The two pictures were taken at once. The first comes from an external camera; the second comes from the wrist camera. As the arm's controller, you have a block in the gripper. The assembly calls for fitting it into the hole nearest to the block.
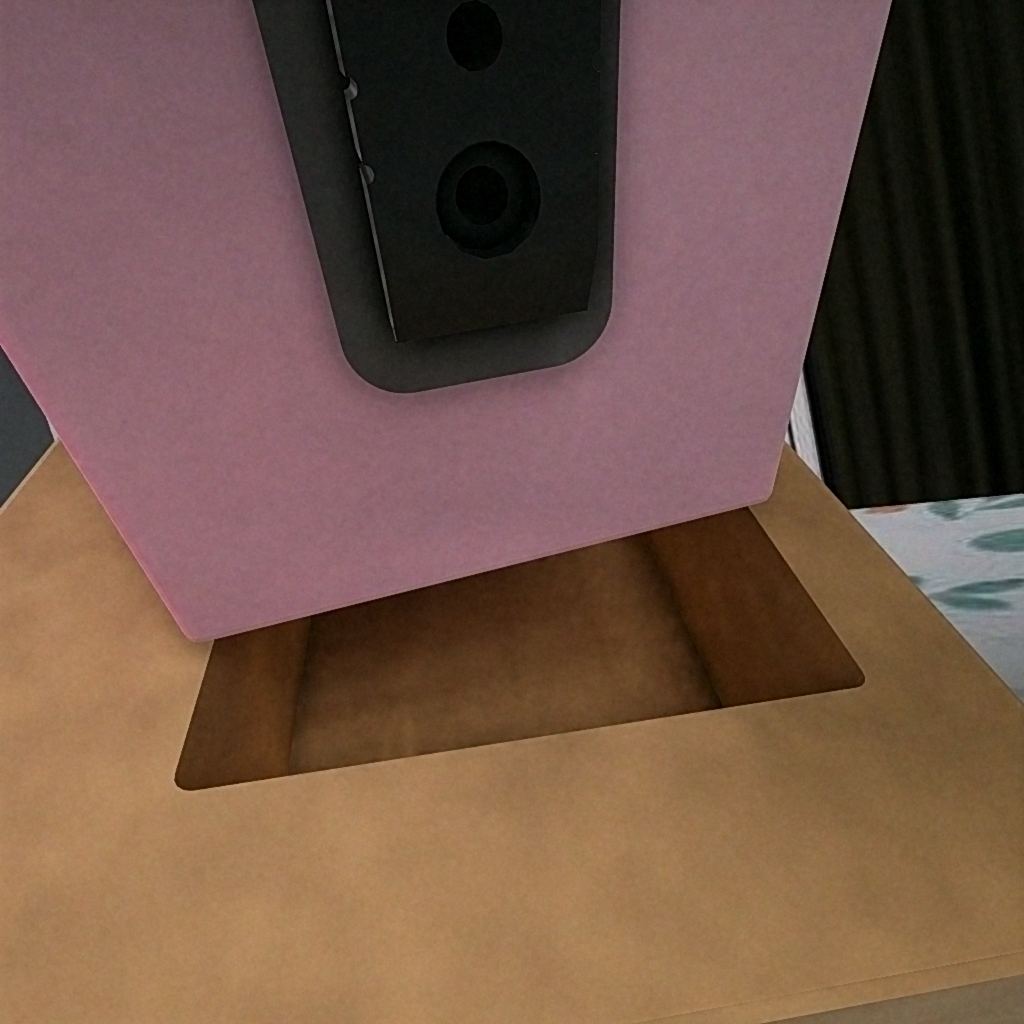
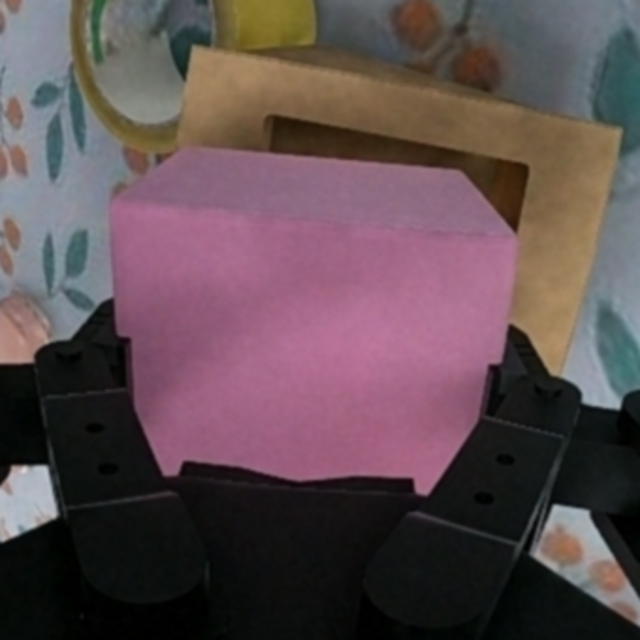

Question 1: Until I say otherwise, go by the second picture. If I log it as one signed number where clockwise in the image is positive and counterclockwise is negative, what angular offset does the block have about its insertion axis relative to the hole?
-6°

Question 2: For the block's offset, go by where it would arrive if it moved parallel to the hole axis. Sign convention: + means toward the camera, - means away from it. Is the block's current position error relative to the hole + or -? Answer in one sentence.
The error is -.

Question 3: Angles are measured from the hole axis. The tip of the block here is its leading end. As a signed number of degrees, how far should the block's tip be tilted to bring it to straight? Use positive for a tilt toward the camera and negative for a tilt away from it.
-4°

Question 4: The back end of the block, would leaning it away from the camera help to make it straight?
No

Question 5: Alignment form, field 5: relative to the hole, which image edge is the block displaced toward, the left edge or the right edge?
Left edge

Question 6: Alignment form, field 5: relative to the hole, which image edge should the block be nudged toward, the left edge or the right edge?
Right edge

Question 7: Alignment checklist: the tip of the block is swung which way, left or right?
right
